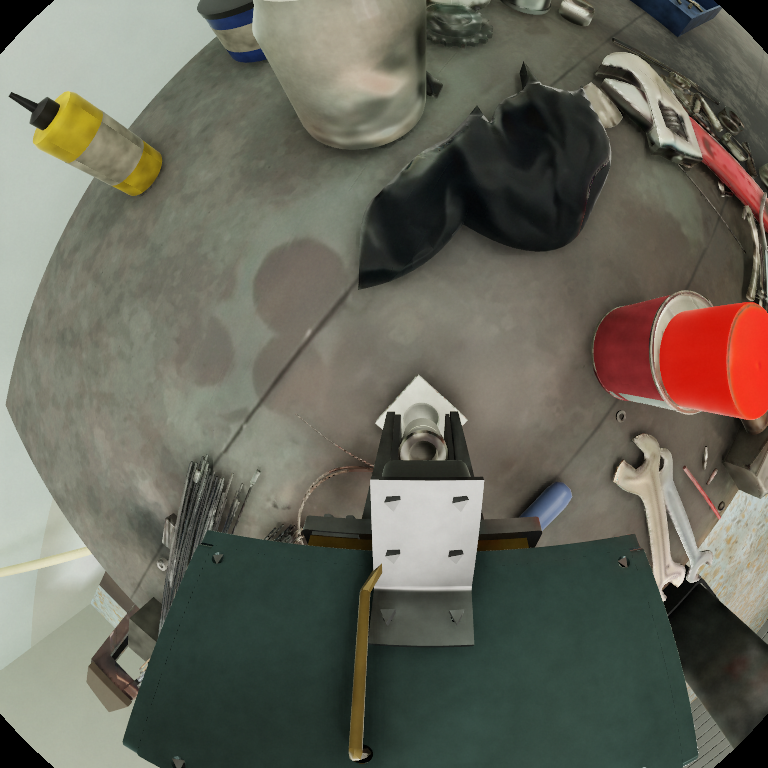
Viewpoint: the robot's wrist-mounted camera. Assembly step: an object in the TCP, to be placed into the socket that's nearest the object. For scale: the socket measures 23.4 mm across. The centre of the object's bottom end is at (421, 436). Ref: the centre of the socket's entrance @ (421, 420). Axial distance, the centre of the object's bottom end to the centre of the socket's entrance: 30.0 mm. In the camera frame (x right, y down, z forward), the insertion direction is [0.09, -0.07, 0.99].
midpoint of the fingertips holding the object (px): (422, 430)
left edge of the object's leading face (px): (403, 435)
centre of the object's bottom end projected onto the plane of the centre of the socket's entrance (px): (421, 426)

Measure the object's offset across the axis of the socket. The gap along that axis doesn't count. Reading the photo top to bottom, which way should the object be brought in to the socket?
Toward the top

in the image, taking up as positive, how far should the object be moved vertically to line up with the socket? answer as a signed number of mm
+3 mm
